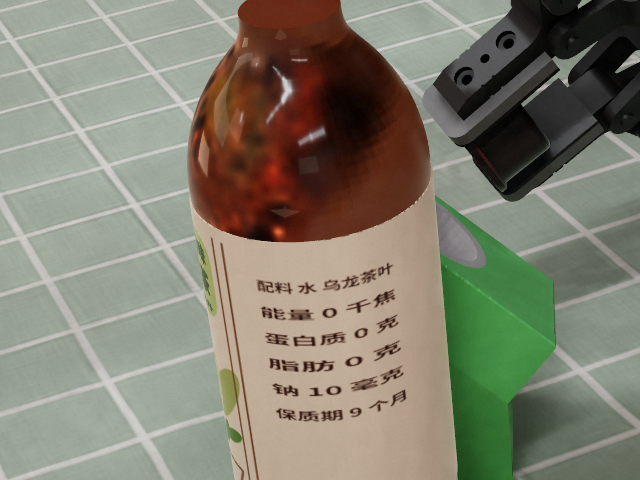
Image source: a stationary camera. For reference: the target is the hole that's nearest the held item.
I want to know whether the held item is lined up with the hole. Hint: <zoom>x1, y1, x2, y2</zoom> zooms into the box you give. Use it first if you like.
<zoom>320, 20, 620, 320</zoom>
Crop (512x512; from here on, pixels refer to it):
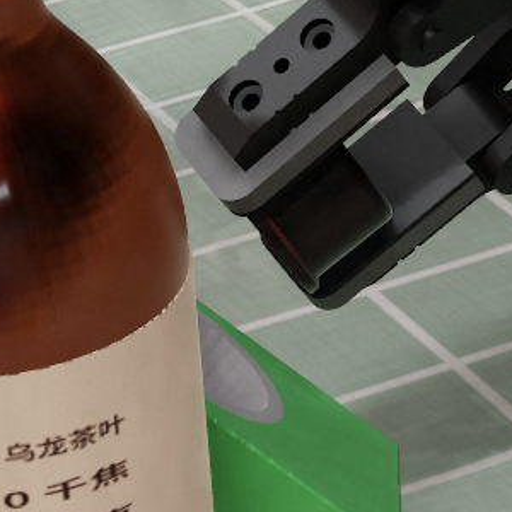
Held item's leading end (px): (251, 221)
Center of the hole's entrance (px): (190, 344)
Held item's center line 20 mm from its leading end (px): (339, 151)
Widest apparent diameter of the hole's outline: 197 px
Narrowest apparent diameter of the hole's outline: 57 px
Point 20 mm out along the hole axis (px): (257, 260)
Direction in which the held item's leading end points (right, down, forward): [-0.77, 0.62, 0.11]
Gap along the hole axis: 24 mm
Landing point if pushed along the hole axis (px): (171, 321)
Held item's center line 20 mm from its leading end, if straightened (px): (320, 135)
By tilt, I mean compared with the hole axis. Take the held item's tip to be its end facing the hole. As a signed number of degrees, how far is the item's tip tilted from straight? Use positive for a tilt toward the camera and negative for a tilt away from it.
+14°
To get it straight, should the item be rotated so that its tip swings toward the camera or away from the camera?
Away from the camera
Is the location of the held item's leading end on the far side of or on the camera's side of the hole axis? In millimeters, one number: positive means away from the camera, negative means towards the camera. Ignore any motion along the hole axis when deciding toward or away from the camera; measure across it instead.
4
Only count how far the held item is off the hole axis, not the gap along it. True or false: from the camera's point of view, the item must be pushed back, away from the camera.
False
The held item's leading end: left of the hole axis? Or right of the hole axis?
Left
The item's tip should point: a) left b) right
b
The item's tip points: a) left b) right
a
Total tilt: 18°
